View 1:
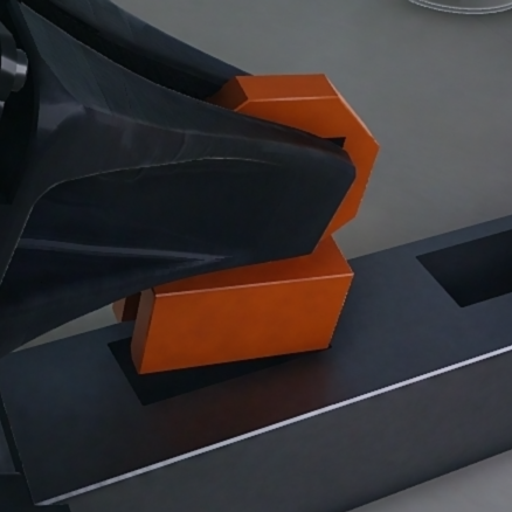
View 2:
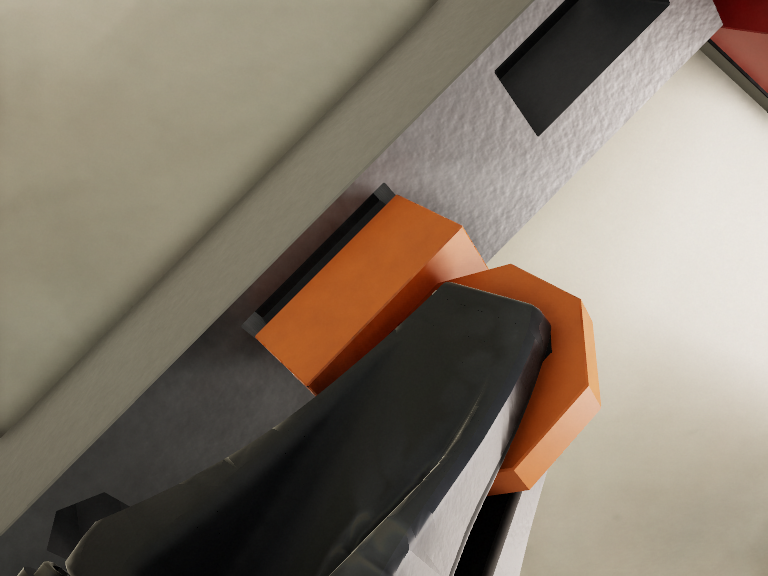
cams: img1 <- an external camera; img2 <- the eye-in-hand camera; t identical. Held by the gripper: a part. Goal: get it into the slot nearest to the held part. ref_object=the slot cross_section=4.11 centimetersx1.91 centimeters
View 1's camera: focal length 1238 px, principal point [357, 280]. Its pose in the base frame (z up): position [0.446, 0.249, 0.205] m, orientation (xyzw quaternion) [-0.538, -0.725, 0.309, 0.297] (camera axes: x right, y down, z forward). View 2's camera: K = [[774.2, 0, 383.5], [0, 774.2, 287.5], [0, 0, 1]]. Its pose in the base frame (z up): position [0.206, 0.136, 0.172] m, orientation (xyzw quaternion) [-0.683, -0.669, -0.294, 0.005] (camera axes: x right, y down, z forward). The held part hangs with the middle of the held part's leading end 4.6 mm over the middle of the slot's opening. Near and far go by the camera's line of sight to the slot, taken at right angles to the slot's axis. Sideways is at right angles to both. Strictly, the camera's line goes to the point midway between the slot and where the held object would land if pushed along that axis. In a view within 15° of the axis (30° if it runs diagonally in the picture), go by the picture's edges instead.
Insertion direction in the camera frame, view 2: [-0.41, -0.39, 0.83]
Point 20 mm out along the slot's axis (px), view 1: [223, 268]
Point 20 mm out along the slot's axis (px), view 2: [380, 322]
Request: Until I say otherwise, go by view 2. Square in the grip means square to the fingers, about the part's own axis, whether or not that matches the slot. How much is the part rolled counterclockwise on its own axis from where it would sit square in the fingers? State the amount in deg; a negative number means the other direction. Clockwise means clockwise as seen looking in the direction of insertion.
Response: -0.4
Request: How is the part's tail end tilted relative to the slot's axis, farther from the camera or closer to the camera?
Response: Farther
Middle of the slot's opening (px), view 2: [341, 281]
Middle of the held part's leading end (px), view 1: [221, 328]
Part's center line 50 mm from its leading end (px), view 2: [517, 408]
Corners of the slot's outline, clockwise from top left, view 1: [106, 343], [290, 291], [332, 347], [142, 406]
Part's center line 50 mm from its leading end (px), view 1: [275, 128]
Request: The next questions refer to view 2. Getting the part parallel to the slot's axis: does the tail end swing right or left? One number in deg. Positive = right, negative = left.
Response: -7.2
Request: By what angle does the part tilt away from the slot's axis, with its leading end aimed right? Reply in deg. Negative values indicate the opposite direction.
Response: -7.2
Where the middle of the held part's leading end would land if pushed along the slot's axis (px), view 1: [220, 345]
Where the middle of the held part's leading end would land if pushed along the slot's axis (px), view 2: [341, 282]
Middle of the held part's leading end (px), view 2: [349, 290]
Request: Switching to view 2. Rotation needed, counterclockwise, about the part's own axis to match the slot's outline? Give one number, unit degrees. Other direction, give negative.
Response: 4.9
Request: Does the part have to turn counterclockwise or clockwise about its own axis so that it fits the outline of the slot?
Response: Counterclockwise
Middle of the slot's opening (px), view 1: [220, 345]
